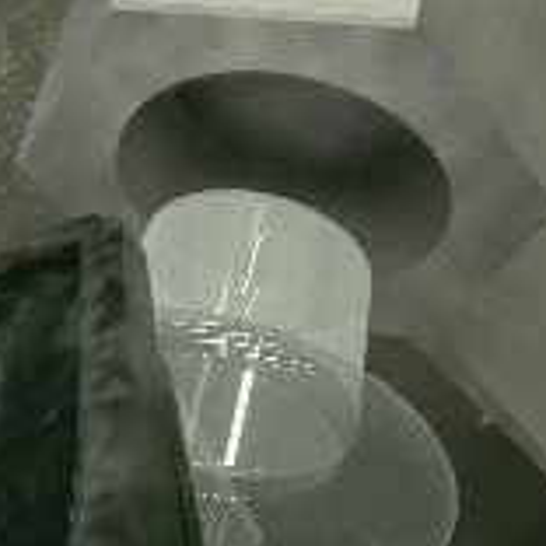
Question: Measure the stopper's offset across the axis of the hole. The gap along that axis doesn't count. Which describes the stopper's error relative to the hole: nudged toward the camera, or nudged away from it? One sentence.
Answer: It's nudged away from the camera.
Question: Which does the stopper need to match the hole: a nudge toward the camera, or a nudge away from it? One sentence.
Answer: It needs a nudge toward the camera.
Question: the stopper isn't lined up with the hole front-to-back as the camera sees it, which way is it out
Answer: back, away from the camera
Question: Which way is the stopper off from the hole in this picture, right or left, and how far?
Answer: Left, 0.7 mm
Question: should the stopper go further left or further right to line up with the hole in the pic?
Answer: further right
